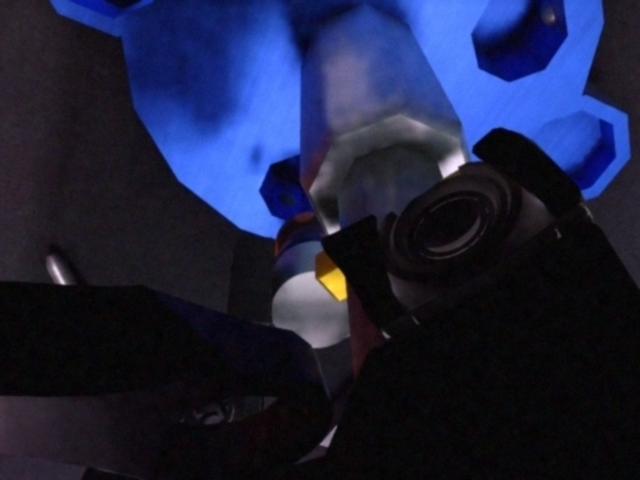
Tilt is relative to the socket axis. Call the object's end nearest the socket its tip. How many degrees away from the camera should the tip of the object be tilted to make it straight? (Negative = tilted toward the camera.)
-10.4°
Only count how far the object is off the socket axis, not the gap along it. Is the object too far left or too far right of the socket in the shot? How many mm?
Right, 2.6 mm
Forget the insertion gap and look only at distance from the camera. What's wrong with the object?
Too far from the camera.
